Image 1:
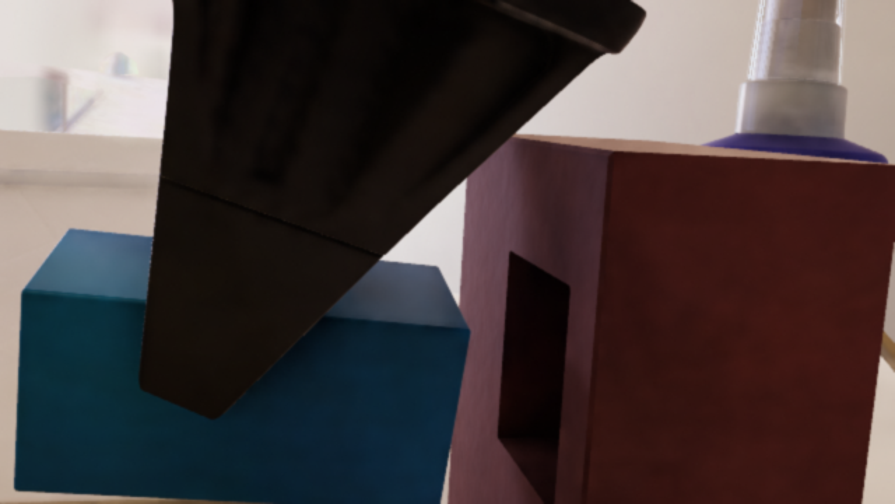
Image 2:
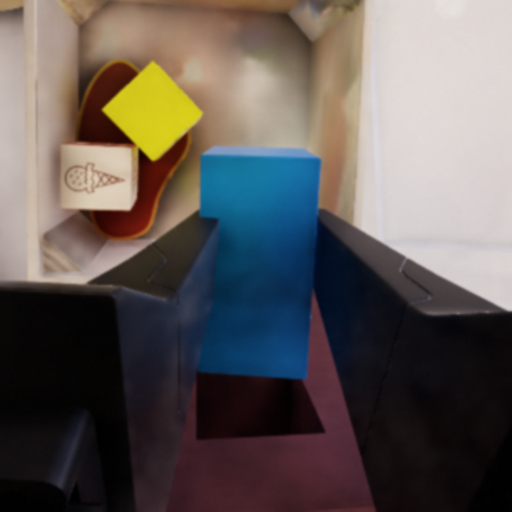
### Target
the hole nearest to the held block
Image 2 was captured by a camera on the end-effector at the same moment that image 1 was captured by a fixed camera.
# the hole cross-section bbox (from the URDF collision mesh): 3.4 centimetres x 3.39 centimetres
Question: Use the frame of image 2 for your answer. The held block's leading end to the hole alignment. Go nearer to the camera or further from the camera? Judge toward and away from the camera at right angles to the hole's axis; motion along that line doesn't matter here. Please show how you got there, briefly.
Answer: Image 2: leading end at [251, 344], hole at [252, 392]
Image 1: leading end at [439, 381], hole at [529, 371]
Let g be the gap along the axis, d the offset away from image 2's camera, and s the offset to the right in image 2
s ≈ -0.4 mm
In image 2 it looks 12.8 mm out along the axis: 0.82 g + 0.57 d = 12.8
In image 1 it looks 1.6 mm across the axis (down is positive): 0.91 d - 0.42 s = 1.6
Solving: g = 14.5 mm, d = 1.6 mm
=> nearer
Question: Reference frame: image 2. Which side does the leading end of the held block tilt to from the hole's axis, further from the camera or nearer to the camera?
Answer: further
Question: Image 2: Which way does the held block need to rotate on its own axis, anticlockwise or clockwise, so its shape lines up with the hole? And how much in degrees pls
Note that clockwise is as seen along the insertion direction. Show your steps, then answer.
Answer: Across its leading end, its midline runs from [204, 341] to [300, 347]
Matched to the hole, that would run from [204, 345] to [298, 342]
So it's rolled about 9° clockwise
=> 9 degrees anticlockwise
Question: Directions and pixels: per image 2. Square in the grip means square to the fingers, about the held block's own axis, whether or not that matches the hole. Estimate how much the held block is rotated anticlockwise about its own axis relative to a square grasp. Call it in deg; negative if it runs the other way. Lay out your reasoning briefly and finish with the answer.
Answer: Across its leading end, its midline runs from [204, 341] to [300, 347]
Square in the fingers, that would run from [204, 342] to [299, 345]
So it's rolled about 3° clockwise
=> -3
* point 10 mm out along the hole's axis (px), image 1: [468, 370]
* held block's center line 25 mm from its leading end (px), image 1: [278, 369]
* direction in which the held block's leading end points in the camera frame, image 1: [0.97, 0.10, 0.20]
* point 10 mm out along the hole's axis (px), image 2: [252, 361]
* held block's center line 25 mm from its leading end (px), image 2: [254, 266]
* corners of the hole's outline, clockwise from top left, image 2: [196, 362], [292, 358], [326, 433], [196, 439]
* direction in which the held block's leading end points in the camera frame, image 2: [-0.02, 0.99, 0.17]
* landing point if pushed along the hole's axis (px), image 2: [250, 389]
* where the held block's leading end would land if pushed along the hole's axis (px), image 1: [529, 381]
